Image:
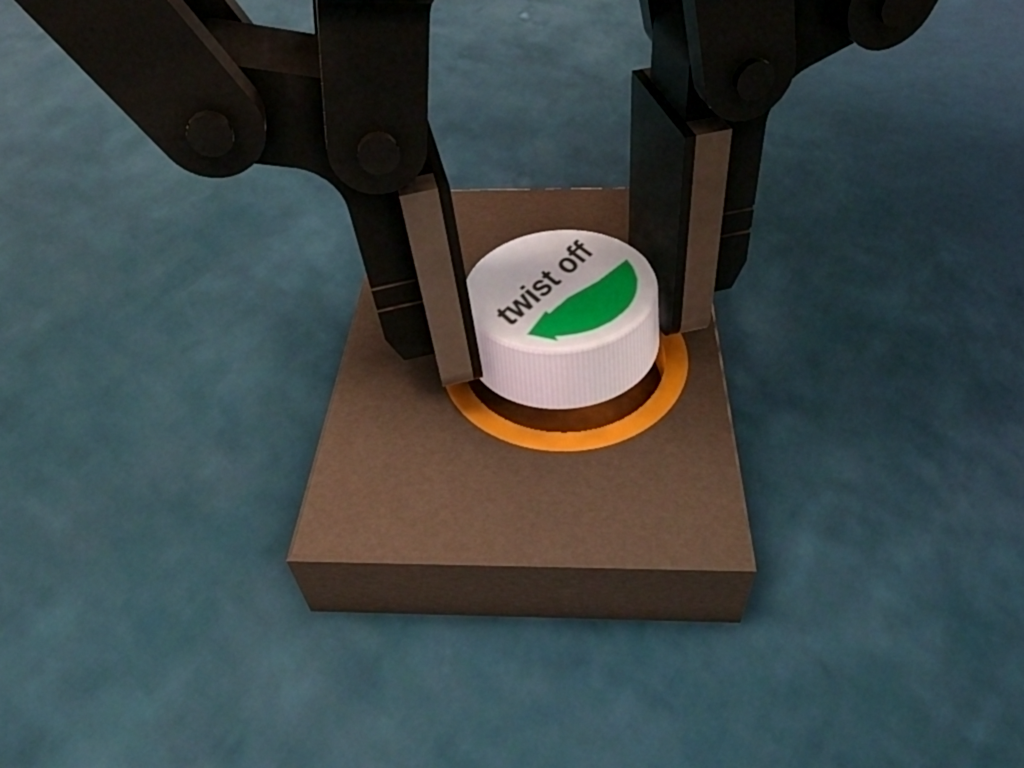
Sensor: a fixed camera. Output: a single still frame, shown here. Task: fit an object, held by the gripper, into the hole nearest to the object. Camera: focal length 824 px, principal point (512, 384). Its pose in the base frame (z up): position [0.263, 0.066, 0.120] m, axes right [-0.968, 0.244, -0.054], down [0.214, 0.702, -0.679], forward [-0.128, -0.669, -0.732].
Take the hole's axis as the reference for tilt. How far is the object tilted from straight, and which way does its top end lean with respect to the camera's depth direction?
2 degrees, top end away from the camera
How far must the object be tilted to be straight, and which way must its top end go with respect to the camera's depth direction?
2 degrees, top end toward the camera
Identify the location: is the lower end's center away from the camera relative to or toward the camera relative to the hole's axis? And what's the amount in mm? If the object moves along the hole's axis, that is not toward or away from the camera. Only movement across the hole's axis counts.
0 mm
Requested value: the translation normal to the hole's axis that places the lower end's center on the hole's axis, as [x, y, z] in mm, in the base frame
[-0.1, 0.0, 0.0]
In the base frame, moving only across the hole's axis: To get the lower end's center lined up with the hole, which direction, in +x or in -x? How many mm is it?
0 mm
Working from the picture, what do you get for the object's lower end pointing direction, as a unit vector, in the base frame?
[-0.03, 0.05, -1.00]
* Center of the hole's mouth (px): (563, 354)
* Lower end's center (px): (562, 340)
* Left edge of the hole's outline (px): (463, 356)
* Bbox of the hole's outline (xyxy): [463, 288, 665, 432]
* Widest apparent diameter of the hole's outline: 202 px
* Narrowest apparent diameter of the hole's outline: 143 px
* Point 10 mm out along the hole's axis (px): (563, 312)
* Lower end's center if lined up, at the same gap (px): (563, 340)
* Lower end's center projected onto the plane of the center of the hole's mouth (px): (562, 354)
